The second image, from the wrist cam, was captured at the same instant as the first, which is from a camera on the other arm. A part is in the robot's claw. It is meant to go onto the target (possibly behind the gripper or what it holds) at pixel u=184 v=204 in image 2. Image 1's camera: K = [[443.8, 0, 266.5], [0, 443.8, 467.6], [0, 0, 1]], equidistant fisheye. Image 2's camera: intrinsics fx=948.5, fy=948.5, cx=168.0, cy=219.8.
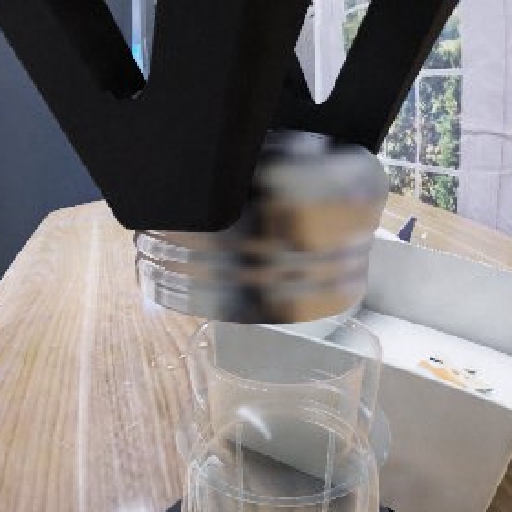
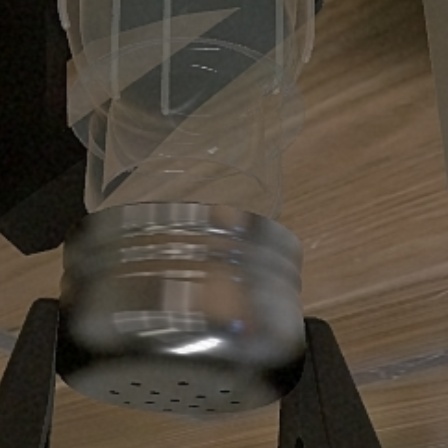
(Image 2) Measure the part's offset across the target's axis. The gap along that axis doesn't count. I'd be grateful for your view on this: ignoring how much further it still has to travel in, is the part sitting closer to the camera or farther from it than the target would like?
closer
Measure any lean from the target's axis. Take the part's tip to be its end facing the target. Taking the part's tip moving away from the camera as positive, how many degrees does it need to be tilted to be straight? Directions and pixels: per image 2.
6°
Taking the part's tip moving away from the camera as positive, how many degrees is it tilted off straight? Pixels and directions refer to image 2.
-6°
